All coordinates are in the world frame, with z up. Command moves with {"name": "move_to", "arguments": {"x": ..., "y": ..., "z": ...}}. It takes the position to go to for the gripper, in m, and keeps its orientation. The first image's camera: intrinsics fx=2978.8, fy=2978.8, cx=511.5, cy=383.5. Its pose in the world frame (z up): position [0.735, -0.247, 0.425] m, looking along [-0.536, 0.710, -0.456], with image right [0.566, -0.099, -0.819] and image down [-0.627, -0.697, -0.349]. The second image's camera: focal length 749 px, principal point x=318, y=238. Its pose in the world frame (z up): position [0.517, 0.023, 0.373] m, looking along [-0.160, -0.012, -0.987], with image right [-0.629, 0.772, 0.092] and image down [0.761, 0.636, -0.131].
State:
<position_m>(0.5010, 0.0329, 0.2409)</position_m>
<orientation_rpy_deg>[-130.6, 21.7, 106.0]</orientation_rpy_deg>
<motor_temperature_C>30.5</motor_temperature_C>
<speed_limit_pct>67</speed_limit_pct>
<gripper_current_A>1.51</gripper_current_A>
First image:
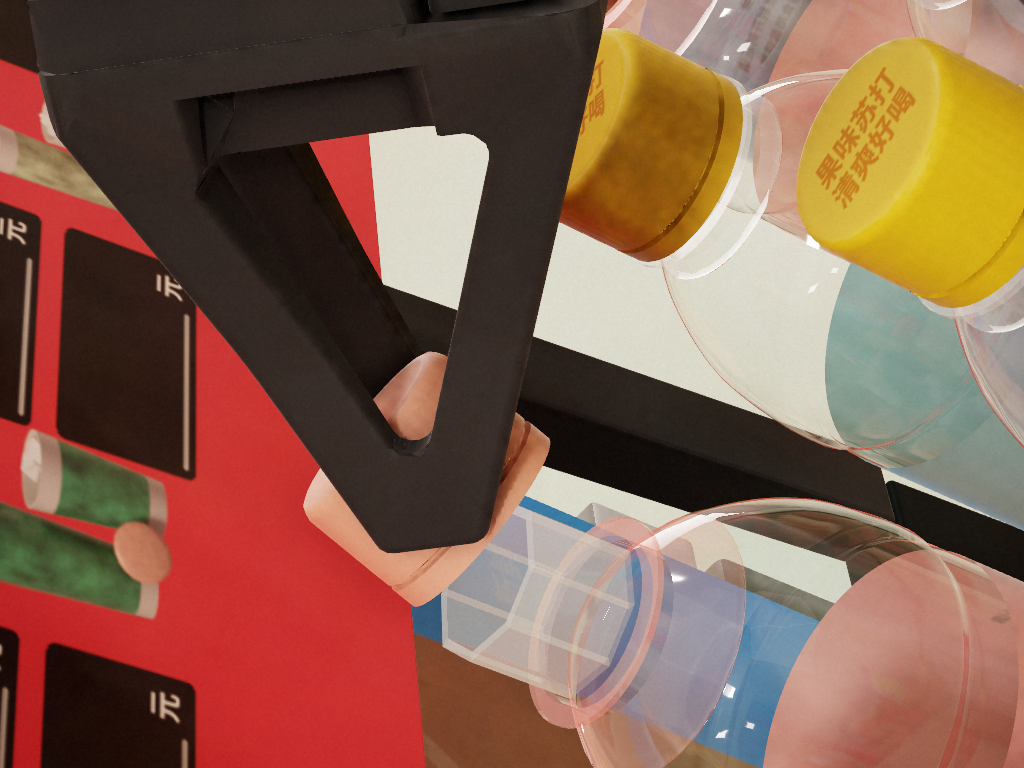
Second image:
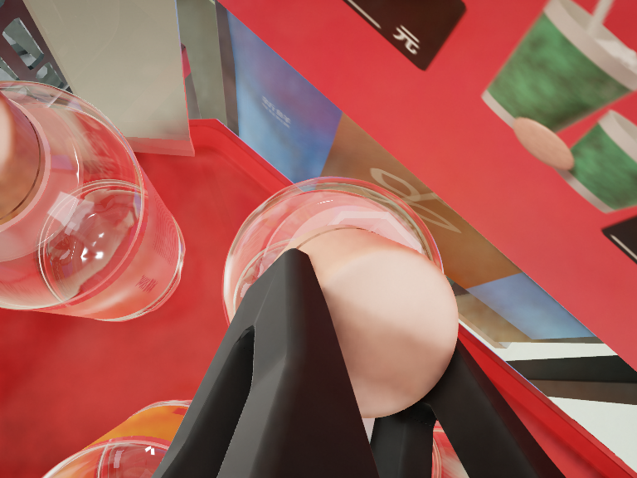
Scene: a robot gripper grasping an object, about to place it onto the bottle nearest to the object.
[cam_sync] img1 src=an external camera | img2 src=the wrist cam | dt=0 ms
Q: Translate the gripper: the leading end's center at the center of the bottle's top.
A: {"name": "move_to", "arguments": {"x": 0.4910, "y": 0.0335, "z": 0.2329}}

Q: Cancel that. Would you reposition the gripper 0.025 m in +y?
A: {"name": "move_to", "arguments": {"x": 0.5010, "y": 0.0579, "z": 0.2409}}

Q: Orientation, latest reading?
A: [-130.6, 21.7, 106.0]
